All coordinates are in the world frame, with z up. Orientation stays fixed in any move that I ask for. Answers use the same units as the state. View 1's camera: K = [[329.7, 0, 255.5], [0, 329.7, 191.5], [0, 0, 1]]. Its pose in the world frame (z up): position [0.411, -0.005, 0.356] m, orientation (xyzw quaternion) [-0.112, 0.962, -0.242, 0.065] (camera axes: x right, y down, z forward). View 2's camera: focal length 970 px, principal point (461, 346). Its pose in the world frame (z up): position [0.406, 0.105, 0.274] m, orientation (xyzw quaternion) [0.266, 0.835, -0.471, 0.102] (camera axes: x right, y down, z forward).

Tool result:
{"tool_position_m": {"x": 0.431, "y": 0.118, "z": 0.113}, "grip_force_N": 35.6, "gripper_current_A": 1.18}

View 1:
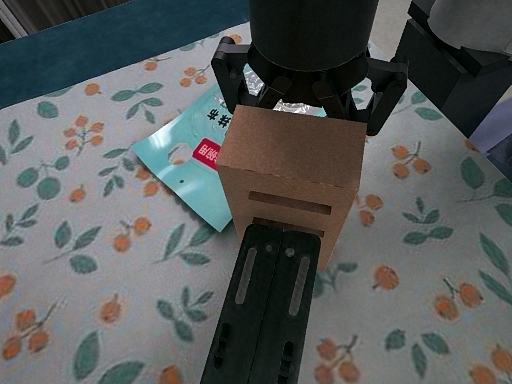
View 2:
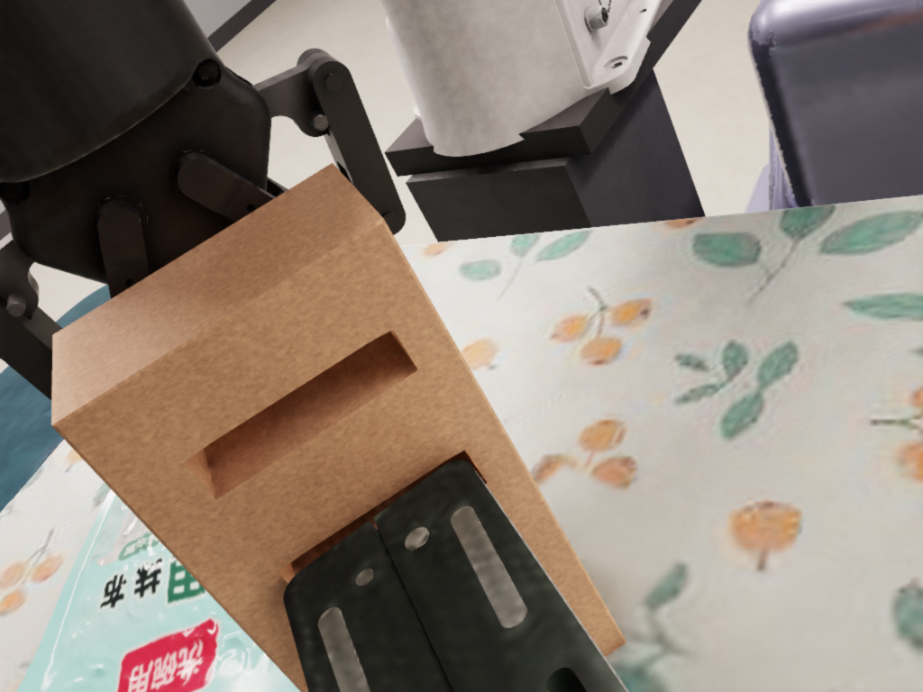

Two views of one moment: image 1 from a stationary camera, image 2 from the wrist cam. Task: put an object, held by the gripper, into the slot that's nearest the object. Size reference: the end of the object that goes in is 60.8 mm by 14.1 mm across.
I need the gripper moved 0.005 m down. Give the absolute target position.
{"x": 0.431, "y": 0.118, "z": 0.108}
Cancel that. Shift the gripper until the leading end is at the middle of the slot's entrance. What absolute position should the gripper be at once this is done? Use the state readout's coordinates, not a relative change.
{"x": 0.430, "y": 0.112, "z": 0.111}
